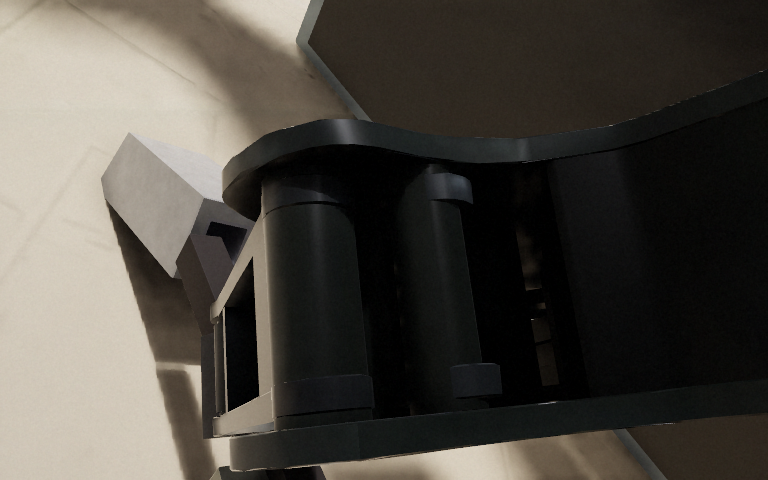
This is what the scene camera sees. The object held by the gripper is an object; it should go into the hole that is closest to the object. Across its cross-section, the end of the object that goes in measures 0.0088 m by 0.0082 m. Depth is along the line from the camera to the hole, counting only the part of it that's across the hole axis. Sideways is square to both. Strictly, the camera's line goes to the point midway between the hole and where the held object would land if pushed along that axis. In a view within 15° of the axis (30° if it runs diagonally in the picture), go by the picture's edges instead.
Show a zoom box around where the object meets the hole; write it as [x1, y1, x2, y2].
[100, 190, 270, 360]
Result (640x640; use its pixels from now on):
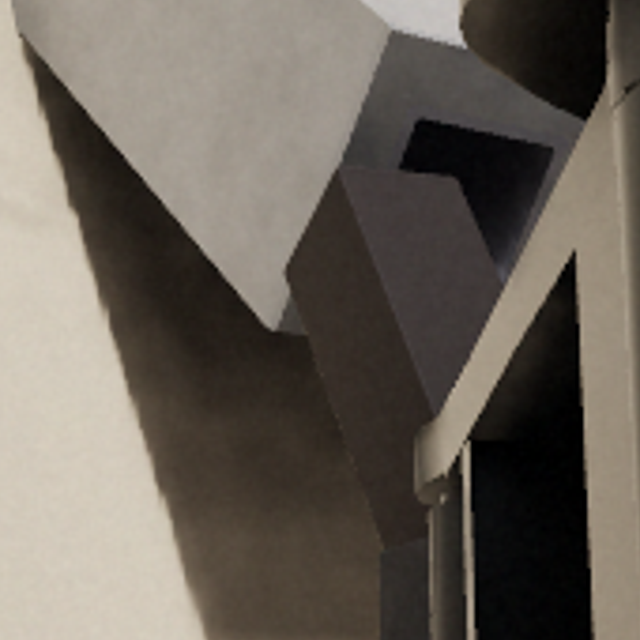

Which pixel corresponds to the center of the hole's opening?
(458, 208)

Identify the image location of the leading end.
(369, 221)

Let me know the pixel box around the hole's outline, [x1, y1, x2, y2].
[357, 117, 556, 295]

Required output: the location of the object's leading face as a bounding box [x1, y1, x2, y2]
[280, 162, 457, 277]

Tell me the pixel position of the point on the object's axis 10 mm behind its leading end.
(416, 345)

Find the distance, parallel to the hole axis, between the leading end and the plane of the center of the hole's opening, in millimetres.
2.7 mm

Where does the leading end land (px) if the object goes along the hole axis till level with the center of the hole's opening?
(351, 203)

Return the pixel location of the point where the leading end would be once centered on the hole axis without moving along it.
(477, 226)

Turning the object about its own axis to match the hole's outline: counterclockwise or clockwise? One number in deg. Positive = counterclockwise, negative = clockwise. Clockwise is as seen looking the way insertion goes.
-6

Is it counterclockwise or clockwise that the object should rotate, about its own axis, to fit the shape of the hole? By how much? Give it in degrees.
Clockwise, 6°

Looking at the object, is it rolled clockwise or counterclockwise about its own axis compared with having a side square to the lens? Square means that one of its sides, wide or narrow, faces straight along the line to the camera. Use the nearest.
Clockwise

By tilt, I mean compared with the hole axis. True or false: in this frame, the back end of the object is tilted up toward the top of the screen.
False

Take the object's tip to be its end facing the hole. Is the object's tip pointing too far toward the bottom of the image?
No

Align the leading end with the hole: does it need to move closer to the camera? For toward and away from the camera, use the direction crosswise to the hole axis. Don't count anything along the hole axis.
No

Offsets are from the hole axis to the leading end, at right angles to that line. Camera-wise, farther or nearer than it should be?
Nearer
